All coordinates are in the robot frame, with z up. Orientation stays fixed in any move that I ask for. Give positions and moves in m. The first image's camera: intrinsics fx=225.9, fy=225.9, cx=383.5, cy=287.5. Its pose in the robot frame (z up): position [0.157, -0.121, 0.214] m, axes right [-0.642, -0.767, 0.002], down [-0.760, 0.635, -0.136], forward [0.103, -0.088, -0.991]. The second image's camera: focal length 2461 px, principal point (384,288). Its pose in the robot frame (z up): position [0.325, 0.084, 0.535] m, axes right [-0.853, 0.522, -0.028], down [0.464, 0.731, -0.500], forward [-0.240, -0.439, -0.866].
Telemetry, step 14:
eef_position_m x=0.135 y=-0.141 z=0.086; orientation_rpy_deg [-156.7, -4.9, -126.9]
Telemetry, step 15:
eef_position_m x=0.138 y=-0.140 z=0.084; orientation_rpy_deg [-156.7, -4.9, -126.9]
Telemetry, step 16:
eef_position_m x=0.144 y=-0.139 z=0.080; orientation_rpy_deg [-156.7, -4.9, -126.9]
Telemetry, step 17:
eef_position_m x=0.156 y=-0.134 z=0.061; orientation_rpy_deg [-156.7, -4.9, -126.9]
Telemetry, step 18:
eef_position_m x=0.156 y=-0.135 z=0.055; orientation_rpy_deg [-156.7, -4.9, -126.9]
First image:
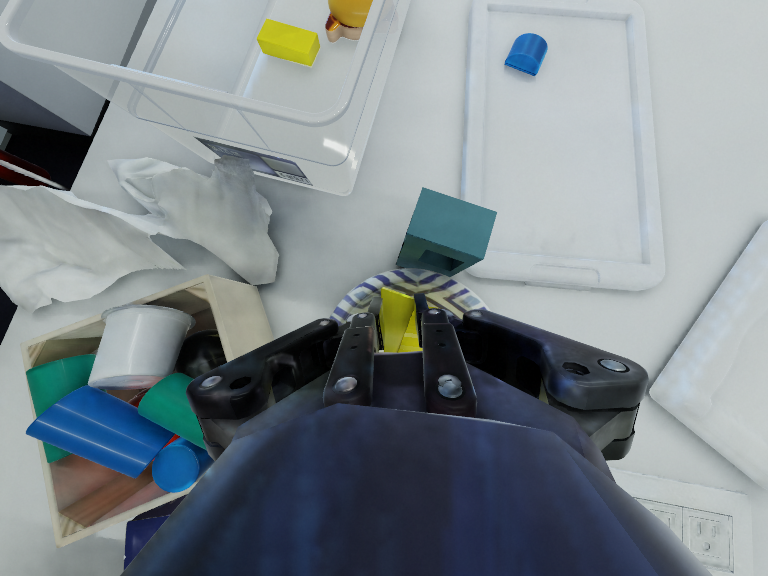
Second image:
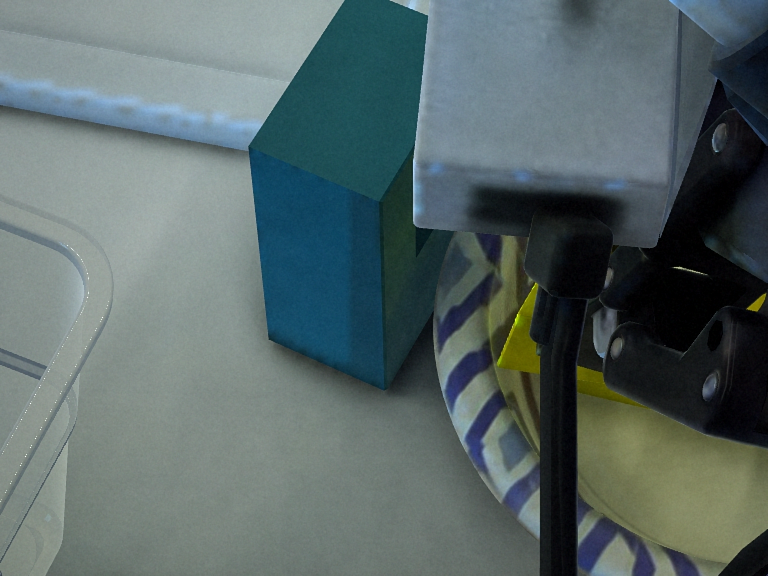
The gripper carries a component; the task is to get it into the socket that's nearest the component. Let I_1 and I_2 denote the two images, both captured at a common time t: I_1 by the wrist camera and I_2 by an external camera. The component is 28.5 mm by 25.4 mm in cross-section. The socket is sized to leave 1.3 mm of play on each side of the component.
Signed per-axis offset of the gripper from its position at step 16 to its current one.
x=0.012 y=0.004 z=-0.025
